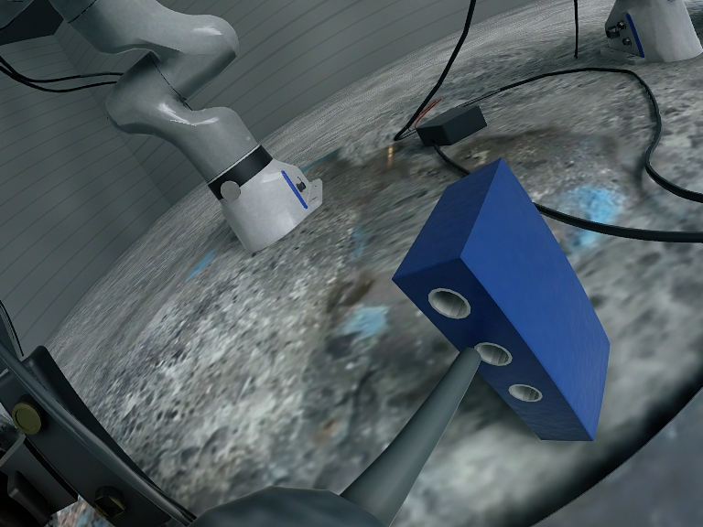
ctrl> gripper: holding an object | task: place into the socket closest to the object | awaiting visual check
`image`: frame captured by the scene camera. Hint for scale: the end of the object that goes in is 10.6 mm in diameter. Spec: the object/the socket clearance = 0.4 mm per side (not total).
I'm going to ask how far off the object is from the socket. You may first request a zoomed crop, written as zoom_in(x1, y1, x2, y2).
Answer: zoom_in(410, 280, 590, 460)
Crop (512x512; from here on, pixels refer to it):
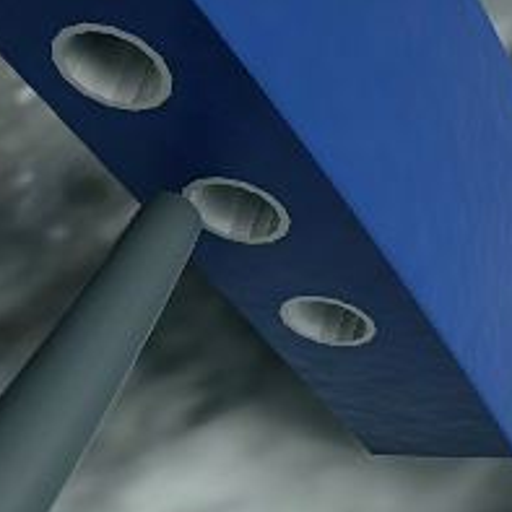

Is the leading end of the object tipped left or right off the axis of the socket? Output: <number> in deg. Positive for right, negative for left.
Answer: 6

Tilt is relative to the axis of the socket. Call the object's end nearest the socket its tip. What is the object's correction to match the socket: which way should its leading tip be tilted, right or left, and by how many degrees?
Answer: Left, 6 degrees

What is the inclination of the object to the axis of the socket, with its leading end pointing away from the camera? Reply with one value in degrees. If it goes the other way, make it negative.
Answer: 13

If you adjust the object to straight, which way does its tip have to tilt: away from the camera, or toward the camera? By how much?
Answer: Toward the camera, 13 degrees
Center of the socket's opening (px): (235, 211)
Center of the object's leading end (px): (172, 215)
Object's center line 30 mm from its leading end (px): (49, 412)
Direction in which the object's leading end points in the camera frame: [0.60, -0.47, 0.65]
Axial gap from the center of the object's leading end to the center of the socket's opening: 3.6 mm
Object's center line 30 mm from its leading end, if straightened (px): (68, 449)
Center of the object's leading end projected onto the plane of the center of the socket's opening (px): (182, 190)
